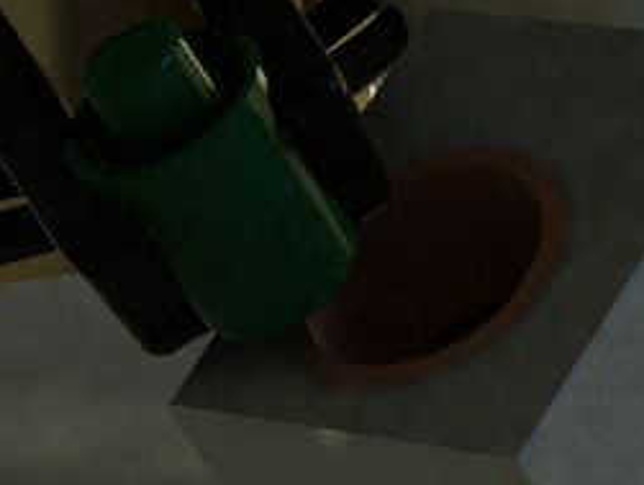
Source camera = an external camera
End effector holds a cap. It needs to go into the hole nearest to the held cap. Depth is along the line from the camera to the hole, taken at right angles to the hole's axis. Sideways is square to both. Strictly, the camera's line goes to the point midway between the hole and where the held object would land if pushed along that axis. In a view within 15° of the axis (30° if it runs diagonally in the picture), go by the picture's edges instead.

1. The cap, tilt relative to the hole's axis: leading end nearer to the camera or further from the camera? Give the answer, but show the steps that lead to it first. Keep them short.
Leading end at x=280, y=277
20 mm back along its center line: x=170, y=117
If it were straight, that would be at x=175, y=126
The difference has a component of 10.3 px further from the camera
At about 6.78 px/mm, that's 10.3 / 6.78 = 1.5 mm
Its tail end leans asin(1.5 / 20) = 4° that way, so its leading end points nearer to the camera
Answer: nearer
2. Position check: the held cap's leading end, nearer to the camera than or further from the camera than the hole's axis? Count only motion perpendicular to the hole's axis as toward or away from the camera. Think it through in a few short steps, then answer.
Leading end at x=280, y=277, hole at x=423, y=264
Gap along the axis ≈ 3.0 mm
Pushed straight in, it lands at x=296, y=299
Its miss has a component of 44.0 px further from the camera
Scale that way ≈ 6.95 px/mm
Offset = 44.0 / 6.95 = 6.3 mm
Answer: further
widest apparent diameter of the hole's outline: 263 px
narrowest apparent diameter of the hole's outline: 162 px
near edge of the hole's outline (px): x=471, y=332
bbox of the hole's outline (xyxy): [305, 165, 542, 365]
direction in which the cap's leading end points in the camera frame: [0.46, 0.68, 0.57]
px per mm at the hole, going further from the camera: 7.0
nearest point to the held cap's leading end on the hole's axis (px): x=408, y=242
